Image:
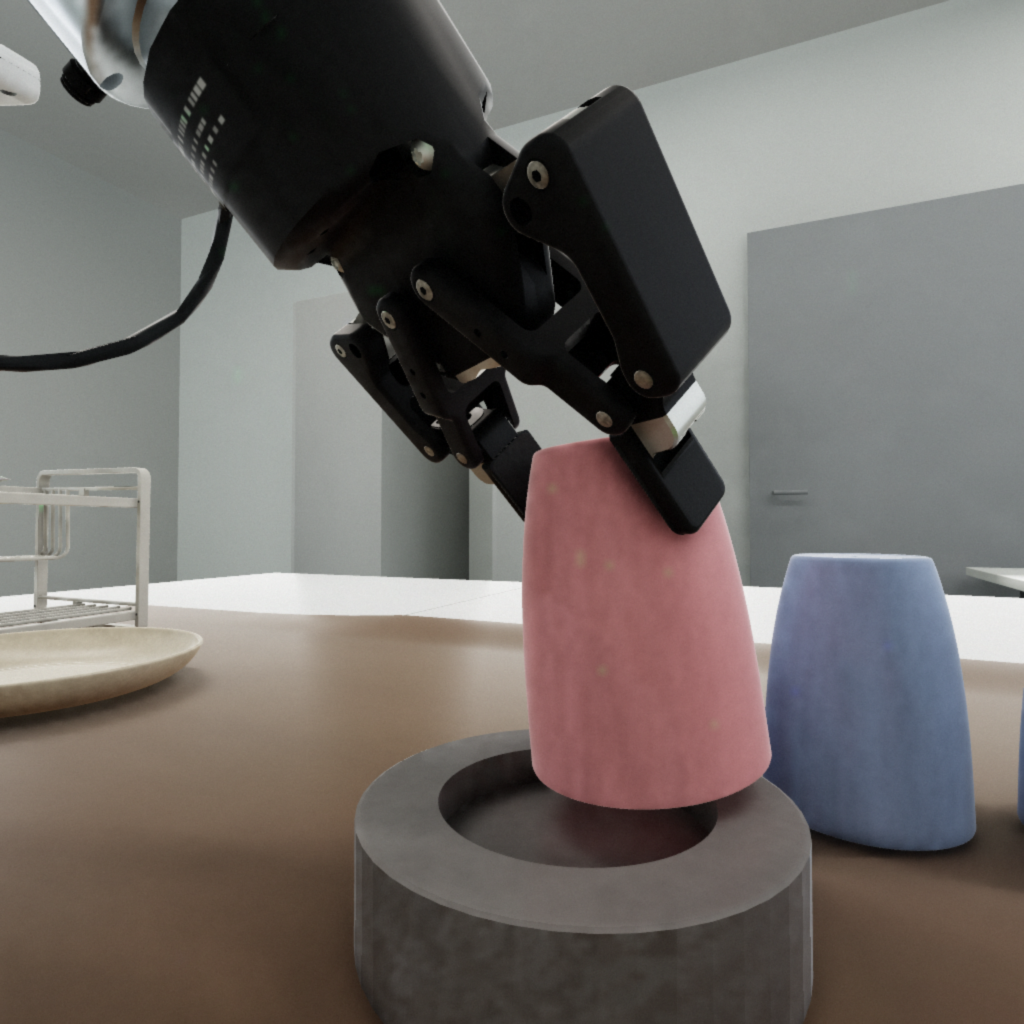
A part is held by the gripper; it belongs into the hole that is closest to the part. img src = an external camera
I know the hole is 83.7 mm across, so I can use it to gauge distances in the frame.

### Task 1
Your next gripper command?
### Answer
Swing the part's tail end 6° right and 4° away from the camera, pivoting on its bottom. Move the part 23 mm left and 22 mm toward the camera. Then guide it straight in.
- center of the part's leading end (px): (647, 752)
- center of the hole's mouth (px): (575, 794)
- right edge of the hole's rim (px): (716, 804)
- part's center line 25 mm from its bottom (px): (638, 679)
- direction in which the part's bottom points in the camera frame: [0.12, 0.99, 0.02]
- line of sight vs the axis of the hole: 67°
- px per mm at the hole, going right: 3.3
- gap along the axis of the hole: 7 mm
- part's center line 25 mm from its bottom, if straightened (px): (647, 677)
